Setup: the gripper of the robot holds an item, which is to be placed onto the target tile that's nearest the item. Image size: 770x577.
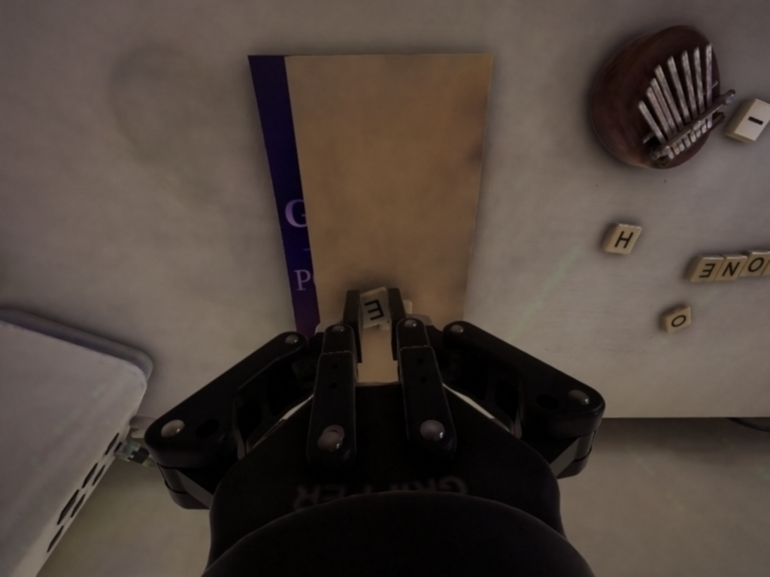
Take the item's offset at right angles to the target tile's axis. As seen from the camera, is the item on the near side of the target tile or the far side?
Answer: near
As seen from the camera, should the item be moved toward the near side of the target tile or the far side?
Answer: far
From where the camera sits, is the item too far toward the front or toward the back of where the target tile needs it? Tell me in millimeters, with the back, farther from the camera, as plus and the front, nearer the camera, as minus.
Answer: -13.5 mm
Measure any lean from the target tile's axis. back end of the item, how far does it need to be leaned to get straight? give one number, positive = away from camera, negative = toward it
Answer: +6°
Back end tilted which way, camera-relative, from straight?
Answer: Toward the camera.
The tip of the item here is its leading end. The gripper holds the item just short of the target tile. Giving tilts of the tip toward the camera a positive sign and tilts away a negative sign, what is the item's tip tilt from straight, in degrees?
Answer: -6°
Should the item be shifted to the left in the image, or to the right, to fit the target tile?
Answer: It should be shifted to the right.
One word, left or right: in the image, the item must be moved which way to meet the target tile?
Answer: right
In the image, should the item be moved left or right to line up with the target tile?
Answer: Right
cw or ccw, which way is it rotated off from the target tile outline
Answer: ccw
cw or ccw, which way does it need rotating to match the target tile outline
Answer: cw
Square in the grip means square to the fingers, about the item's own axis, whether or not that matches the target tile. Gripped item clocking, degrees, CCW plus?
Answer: +16°
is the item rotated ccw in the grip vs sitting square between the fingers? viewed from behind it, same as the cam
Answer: yes
